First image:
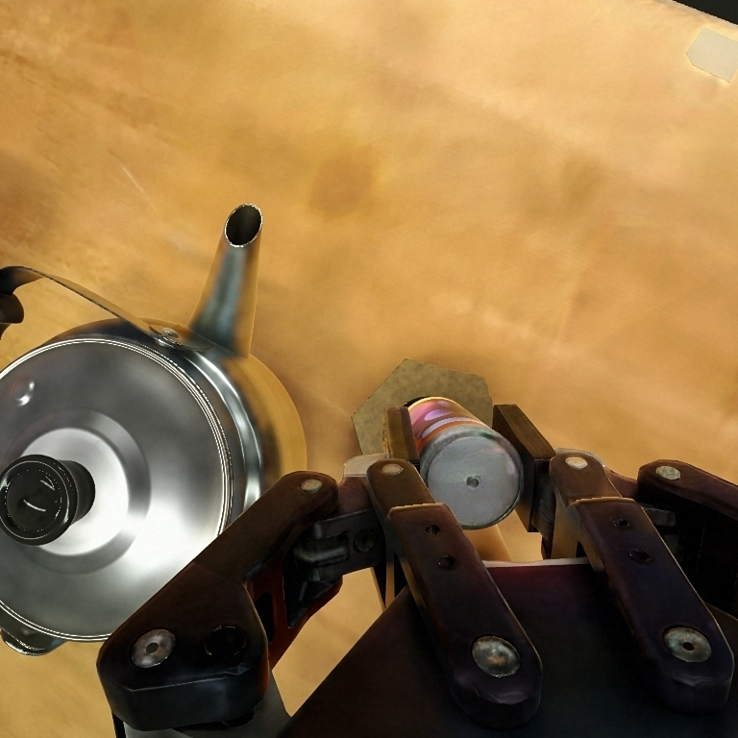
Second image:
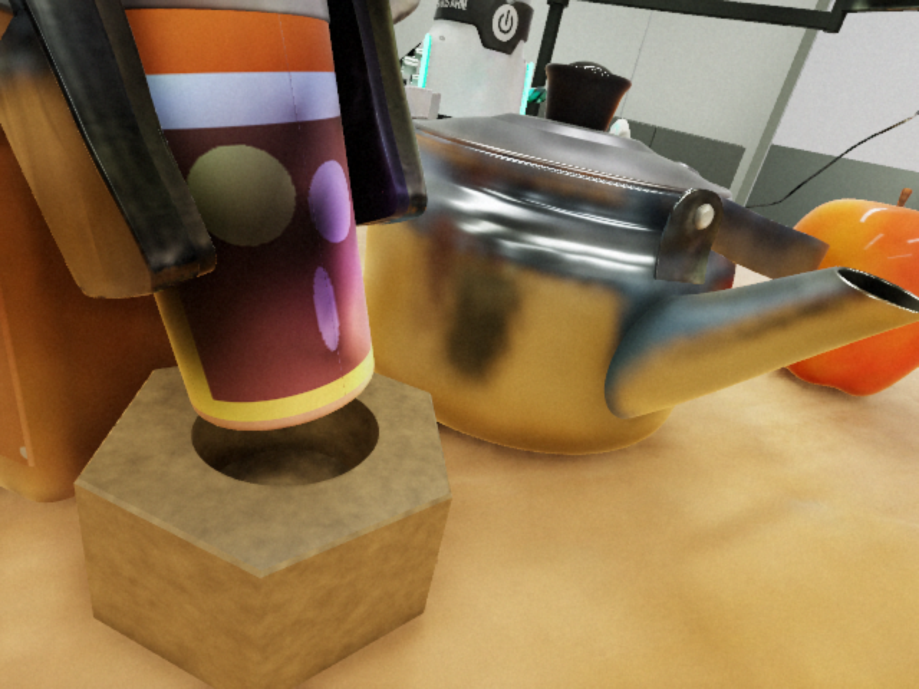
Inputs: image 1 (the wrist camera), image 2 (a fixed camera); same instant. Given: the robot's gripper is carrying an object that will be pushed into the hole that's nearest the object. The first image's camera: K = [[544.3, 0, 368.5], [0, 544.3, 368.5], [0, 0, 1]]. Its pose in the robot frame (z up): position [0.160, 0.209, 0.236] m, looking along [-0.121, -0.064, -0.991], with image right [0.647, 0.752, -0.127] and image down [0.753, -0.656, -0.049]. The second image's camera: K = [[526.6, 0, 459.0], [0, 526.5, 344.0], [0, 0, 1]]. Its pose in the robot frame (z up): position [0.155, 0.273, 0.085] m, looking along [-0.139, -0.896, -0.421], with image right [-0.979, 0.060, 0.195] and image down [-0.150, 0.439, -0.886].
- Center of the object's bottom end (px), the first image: (435, 433)
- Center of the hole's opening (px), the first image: (428, 436)
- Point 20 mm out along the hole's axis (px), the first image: (427, 440)
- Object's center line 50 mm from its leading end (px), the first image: (461, 477)
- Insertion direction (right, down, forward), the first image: [0.13, 0.05, 0.99]
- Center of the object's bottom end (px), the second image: (287, 385)
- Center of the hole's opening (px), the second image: (290, 426)
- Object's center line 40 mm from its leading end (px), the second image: (233, 112)
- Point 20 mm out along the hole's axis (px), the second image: (298, 322)
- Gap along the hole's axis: 10 mm
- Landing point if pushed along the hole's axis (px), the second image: (284, 436)
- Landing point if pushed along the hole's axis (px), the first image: (435, 431)
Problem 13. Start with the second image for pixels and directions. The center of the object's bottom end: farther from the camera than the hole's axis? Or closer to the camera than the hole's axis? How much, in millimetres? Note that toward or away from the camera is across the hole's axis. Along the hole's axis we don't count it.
Closer, 3 mm
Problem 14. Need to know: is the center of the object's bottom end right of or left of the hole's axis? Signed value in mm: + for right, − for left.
-1
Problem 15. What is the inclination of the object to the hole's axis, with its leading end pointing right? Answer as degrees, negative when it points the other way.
13
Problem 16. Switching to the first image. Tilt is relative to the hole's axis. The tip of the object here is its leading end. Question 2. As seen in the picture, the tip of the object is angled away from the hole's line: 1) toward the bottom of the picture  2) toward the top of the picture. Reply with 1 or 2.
2
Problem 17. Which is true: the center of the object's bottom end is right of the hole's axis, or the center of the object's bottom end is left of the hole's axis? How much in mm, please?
Right, 3 mm
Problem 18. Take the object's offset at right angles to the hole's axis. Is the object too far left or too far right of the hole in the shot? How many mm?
Right, 3 mm
